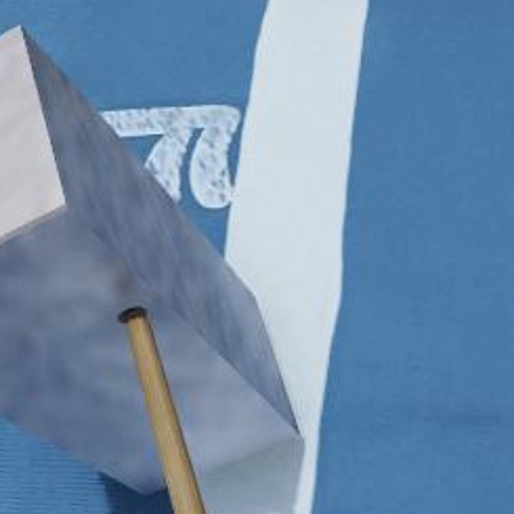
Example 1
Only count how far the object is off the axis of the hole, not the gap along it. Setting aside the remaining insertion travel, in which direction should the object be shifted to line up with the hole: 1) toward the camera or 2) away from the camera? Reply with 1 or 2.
2
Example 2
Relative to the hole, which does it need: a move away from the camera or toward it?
away
